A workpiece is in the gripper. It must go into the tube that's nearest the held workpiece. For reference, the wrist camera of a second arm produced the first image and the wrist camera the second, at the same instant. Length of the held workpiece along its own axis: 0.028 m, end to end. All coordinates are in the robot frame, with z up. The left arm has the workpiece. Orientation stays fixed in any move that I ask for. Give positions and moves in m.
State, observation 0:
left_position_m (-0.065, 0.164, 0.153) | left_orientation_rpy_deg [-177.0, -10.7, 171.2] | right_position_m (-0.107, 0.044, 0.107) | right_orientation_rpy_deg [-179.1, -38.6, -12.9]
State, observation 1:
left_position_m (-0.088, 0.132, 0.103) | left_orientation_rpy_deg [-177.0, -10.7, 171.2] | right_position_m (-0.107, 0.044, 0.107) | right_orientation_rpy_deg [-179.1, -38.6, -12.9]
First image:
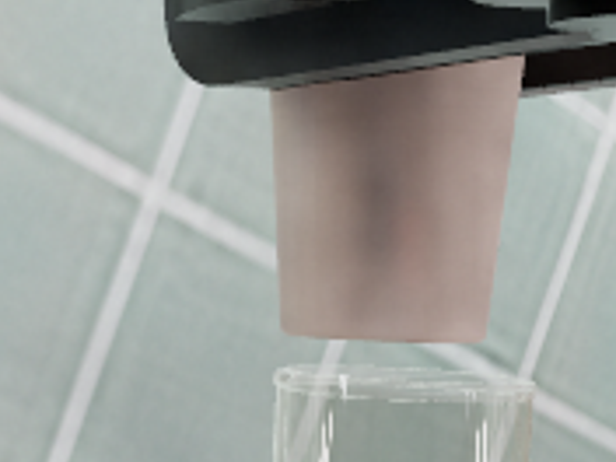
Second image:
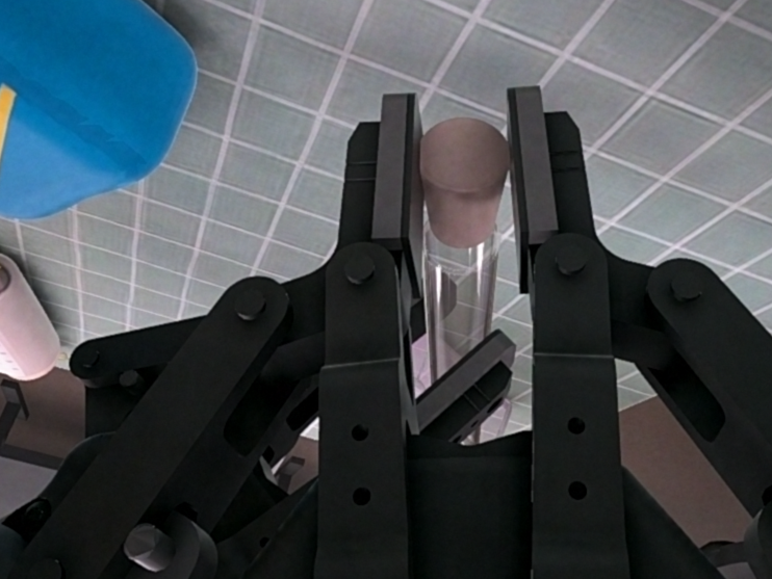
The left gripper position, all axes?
(-0.088, 0.132, 0.103)
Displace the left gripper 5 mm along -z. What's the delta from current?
(0.000, 0.000, -0.005)
